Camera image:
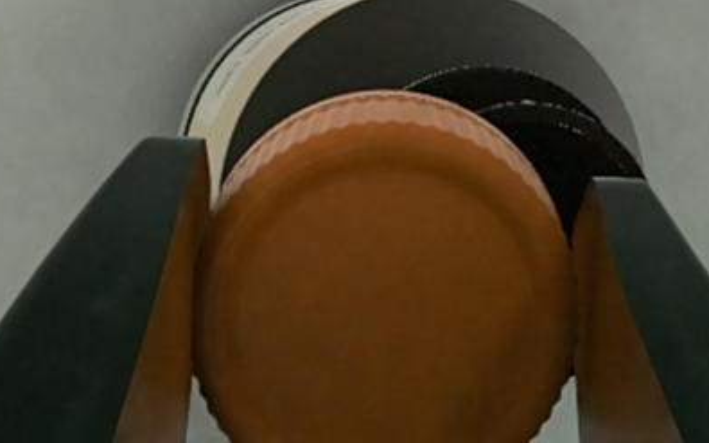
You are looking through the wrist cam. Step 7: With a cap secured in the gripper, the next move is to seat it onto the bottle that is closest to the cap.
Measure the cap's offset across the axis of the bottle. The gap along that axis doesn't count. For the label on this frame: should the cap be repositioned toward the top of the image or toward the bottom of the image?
Top
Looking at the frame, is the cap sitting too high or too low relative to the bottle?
Too low
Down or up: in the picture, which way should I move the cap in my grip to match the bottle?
up
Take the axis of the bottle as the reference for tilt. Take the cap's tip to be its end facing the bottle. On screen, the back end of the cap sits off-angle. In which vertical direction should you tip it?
Up
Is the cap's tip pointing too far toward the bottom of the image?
No
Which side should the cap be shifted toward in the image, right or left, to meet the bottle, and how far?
Right, 13.4 mm
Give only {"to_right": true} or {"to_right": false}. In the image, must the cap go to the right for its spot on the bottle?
{"to_right": true}
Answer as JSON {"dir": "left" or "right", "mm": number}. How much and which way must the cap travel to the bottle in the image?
{"dir": "right", "mm": 13.4}
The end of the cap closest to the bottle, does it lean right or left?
It leans right.
